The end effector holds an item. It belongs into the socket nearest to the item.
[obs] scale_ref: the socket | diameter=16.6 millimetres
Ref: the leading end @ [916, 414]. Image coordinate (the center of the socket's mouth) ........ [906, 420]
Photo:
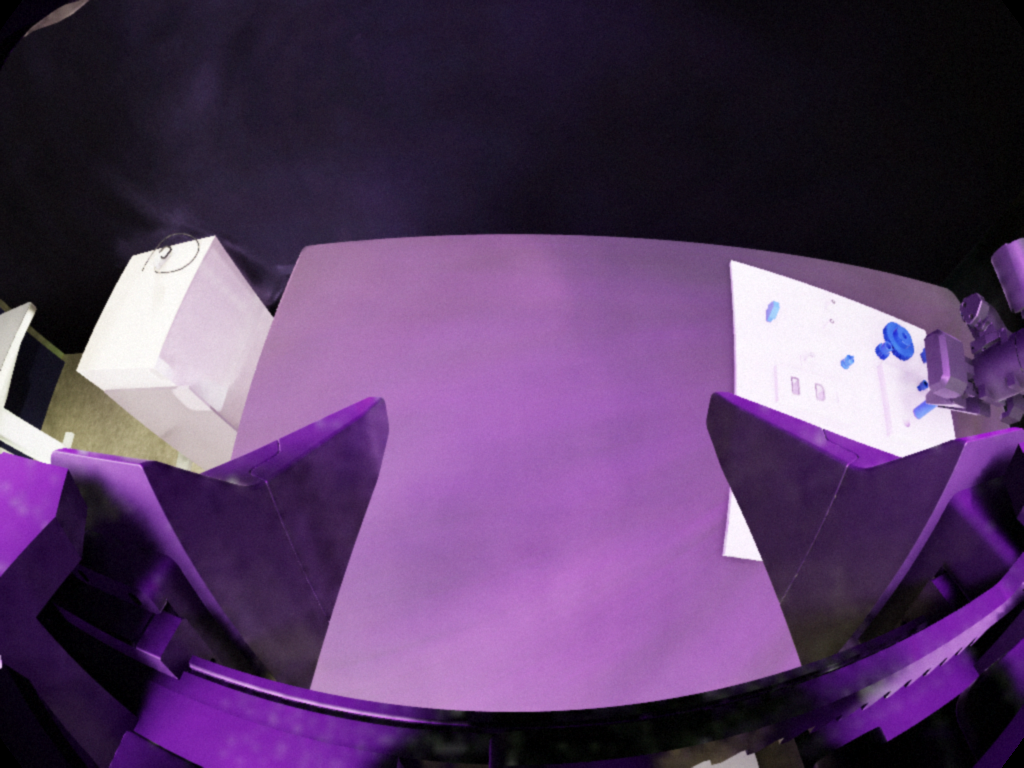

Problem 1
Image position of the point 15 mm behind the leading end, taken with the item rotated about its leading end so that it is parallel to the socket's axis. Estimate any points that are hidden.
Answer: [924, 408]

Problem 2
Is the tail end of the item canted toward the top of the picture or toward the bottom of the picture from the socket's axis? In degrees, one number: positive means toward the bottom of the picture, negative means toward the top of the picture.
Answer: -2

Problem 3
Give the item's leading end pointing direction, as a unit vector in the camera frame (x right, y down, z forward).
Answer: [0.00, 0.51, 0.86]

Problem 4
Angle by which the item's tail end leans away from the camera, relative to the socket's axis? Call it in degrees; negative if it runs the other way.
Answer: 3

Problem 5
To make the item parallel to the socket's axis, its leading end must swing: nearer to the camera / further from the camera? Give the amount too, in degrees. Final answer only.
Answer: further, 3°

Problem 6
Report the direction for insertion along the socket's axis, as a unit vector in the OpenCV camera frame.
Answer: [0.03, 0.46, 0.89]

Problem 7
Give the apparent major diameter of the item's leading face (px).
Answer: 12 px

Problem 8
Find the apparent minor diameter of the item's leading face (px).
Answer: 6 px

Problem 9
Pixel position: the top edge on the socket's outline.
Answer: [903, 415]

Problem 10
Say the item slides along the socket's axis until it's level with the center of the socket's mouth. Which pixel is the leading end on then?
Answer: [905, 421]

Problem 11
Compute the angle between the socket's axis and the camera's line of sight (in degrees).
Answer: 54°

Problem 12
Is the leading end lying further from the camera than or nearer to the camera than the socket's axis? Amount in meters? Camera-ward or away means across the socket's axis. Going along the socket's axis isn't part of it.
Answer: Can't tell exactly from this view: somewhere between 0.0070 m nearer and 0.0040 m further. A closer look or another angle would help.
